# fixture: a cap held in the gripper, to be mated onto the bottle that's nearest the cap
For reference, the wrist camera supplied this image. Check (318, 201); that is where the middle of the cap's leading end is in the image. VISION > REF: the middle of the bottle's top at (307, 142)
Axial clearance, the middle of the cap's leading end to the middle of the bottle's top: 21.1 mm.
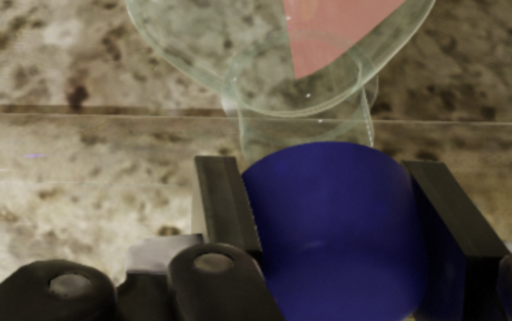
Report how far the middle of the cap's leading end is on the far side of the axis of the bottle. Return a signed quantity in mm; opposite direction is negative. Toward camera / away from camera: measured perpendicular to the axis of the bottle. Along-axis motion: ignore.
-8
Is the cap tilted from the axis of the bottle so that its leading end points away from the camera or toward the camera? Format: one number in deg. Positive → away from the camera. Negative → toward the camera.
-1
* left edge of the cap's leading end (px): (228, 213)
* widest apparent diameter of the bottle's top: 135 px
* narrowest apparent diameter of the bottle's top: 90 px
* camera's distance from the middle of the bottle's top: 18.9 cm
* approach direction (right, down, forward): [0.01, -0.66, 0.75]
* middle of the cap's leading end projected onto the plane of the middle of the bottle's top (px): (304, 113)
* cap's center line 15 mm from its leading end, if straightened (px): (331, 274)
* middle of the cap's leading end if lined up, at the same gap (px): (321, 230)
